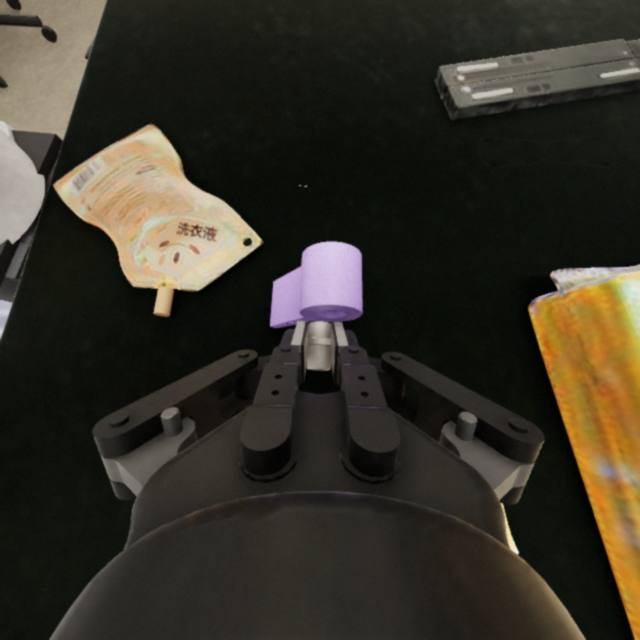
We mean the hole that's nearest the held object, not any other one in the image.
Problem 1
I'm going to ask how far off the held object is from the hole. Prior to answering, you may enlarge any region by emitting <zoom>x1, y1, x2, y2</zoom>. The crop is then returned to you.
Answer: <zoom>260, 300, 360, 400</zoom>
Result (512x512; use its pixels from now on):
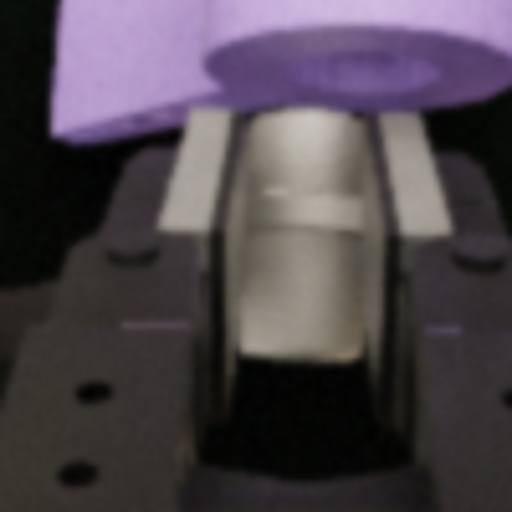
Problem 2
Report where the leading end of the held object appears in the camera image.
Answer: (308, 122)
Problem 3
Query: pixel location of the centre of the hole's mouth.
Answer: (361, 73)
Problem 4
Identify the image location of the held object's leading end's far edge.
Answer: (309, 136)
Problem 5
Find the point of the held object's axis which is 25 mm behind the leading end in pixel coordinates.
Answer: (302, 317)
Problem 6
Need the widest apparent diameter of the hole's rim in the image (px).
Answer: 153 px
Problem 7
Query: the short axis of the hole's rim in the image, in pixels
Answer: 41 px
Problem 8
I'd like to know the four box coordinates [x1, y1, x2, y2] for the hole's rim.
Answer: [285, 51, 438, 93]
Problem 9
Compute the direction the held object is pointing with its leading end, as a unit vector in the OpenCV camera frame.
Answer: [0.03, -0.96, 0.26]
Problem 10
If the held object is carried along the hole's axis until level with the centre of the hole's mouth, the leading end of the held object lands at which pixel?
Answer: (309, 76)
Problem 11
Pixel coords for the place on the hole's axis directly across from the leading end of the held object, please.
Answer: (360, 120)
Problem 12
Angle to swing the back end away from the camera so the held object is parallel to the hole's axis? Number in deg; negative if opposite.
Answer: +0.8
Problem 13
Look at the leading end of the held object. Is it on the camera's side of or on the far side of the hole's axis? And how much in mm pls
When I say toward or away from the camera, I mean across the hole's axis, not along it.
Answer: Can't tell exactly from this view: probably between 7.0 mm to the camera's side and 4.0 mm to the far side. A closer look or another angle would help.
